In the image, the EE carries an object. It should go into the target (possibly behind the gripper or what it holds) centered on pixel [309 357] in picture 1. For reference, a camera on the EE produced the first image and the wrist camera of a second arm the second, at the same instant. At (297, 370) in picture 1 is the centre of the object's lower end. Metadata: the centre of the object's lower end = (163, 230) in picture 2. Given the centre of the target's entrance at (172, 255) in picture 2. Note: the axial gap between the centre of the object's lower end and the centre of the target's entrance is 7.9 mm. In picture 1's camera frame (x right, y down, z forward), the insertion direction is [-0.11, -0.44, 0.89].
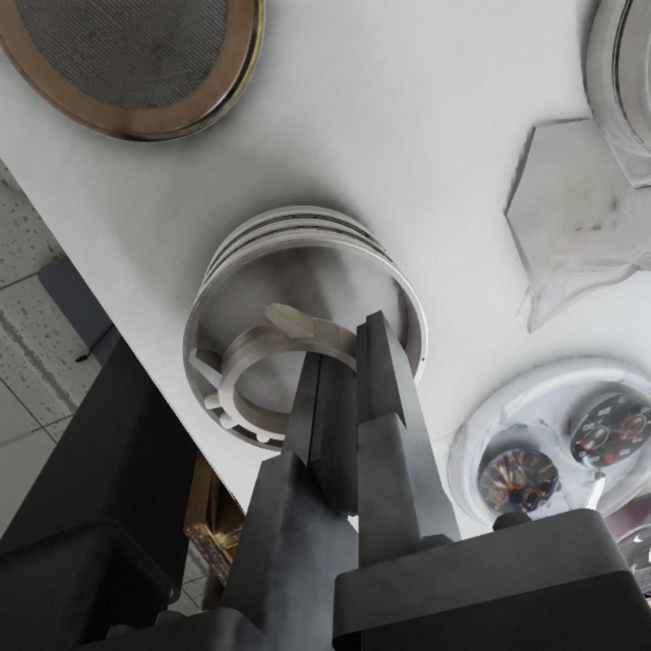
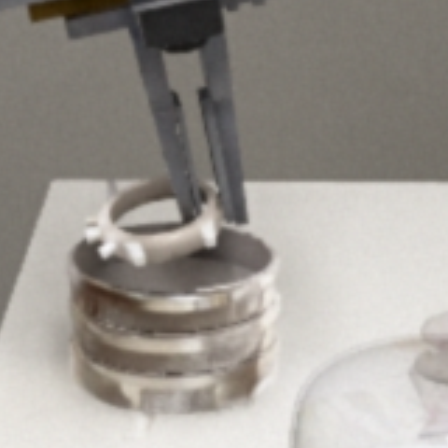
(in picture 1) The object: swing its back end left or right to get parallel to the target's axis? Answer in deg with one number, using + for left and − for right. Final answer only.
-4
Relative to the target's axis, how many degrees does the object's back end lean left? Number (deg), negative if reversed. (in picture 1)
+4
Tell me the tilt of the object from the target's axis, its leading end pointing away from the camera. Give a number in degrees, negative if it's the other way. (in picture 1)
-16
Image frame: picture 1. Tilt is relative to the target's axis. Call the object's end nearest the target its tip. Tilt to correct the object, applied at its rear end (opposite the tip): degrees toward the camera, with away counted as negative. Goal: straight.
16°
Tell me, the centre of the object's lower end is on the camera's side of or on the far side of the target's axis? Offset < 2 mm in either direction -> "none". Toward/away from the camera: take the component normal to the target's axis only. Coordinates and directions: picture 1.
none
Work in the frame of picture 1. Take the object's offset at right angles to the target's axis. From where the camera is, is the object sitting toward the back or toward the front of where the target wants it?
front
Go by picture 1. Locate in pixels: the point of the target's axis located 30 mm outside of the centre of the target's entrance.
(320, 425)
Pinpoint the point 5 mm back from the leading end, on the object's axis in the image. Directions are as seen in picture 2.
(160, 217)
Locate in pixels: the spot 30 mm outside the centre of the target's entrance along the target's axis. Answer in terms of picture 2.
(171, 166)
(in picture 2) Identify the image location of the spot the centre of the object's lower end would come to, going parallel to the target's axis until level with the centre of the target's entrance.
(163, 253)
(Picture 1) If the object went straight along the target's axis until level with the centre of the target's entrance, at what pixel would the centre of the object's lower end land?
(296, 355)
